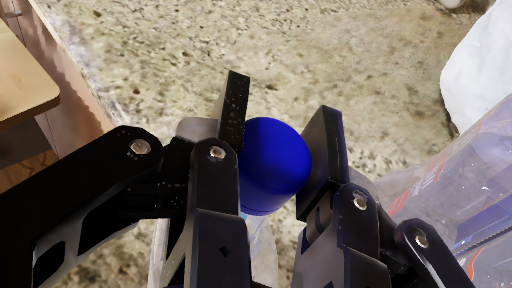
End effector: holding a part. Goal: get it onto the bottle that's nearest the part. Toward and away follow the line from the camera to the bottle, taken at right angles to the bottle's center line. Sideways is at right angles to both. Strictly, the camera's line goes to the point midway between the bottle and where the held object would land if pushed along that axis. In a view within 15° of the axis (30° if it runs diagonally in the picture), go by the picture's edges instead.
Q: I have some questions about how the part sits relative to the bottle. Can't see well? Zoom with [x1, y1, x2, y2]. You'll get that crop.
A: [200, 120, 350, 270]
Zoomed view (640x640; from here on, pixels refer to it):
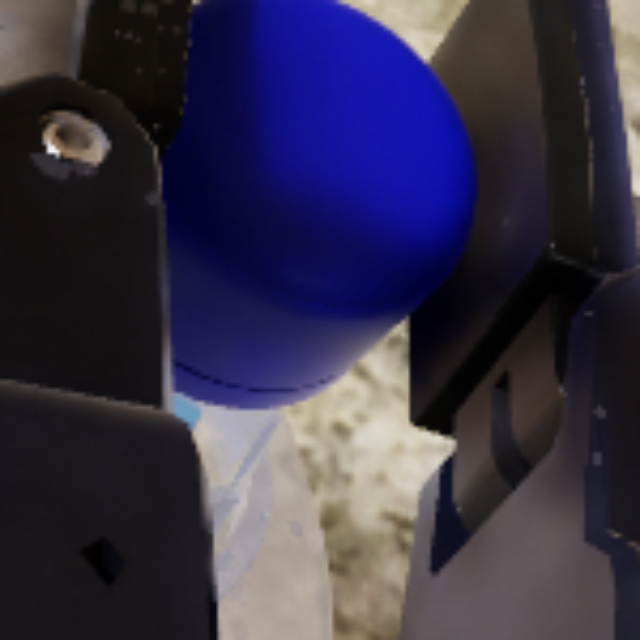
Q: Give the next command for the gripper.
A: Swing the part's top 7° to the left and 4° toward the viewer, pivoting on its bottom. Shift the part 1.1 mm to the right and 2.1 mm toward the viewer. Then slide it straight on.
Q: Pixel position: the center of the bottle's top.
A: [161, 398]
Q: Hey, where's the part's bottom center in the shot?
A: [222, 249]
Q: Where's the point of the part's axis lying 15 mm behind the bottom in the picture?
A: [295, 160]
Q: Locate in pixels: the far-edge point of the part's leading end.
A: [281, 131]
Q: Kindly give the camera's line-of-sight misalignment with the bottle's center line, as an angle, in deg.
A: 27°
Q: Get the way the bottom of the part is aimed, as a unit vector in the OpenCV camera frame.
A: [-0.38, 0.53, 0.76]
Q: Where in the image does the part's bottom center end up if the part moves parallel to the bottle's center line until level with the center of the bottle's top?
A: [160, 375]
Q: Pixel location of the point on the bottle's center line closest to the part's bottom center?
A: [224, 274]
